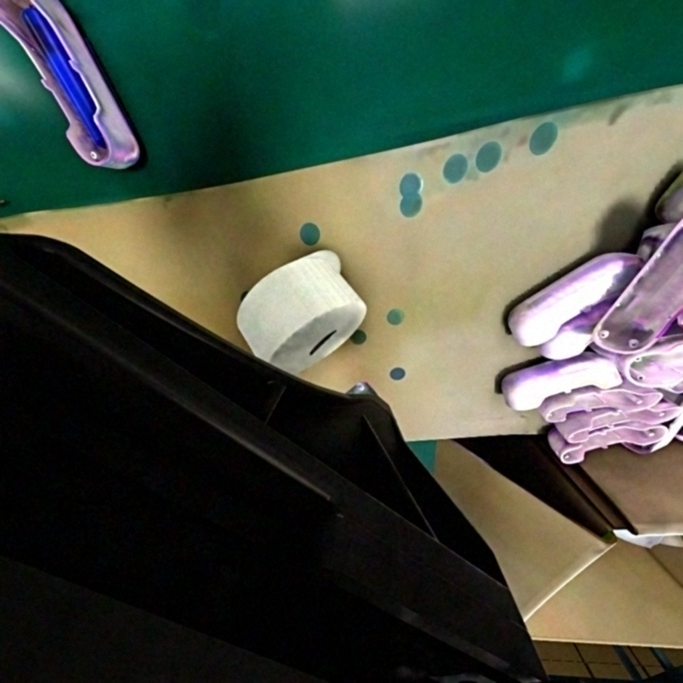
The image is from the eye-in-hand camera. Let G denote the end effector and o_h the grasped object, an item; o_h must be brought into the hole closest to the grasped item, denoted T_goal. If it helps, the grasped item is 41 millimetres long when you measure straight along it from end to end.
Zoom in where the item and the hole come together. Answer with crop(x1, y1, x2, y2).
crop(270, 300, 370, 400)
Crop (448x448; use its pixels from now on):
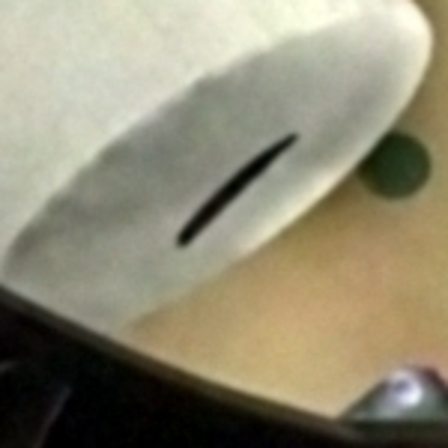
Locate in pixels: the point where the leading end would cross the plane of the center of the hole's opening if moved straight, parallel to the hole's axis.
(229, 202)
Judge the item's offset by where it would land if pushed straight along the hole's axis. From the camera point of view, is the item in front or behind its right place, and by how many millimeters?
Behind, 4 mm
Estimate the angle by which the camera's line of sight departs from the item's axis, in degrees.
88°
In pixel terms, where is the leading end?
(366, 393)
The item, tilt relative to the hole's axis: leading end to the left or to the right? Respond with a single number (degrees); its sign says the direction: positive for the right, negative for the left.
0
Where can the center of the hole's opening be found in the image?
(227, 194)
